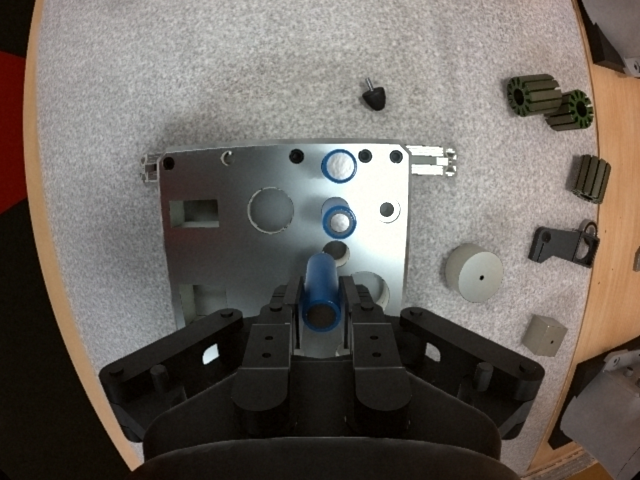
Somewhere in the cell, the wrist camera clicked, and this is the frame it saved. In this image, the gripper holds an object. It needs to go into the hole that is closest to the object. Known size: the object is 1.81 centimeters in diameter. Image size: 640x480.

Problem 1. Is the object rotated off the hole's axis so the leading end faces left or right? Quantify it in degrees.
1° right
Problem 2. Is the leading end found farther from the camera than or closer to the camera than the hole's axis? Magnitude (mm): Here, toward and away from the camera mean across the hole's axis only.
2.2 mm farther
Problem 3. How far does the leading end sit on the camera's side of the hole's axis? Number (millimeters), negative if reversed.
-2.2
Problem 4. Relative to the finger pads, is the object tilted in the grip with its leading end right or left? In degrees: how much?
0°
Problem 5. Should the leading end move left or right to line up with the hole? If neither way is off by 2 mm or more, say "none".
right
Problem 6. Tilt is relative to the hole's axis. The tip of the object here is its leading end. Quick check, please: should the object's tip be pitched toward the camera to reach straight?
No
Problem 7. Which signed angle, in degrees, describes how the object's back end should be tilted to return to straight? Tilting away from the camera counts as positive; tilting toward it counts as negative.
-4°
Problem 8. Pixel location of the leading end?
[321, 265]
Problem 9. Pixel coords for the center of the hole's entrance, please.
[335, 254]
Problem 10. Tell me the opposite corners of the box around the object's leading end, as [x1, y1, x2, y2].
[307, 252, 335, 278]
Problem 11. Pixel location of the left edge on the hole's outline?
[322, 255]
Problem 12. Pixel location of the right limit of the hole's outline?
[349, 252]
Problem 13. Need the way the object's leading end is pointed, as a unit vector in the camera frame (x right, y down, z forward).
[0.01, -0.29, 0.96]
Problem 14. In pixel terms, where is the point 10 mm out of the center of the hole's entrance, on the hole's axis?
[336, 257]
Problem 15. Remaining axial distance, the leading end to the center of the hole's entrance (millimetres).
Unclear at this size: probably 8 to 31 mm. A closer look would help.
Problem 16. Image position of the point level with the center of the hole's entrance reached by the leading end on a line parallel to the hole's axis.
[321, 258]
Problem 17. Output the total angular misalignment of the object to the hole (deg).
4
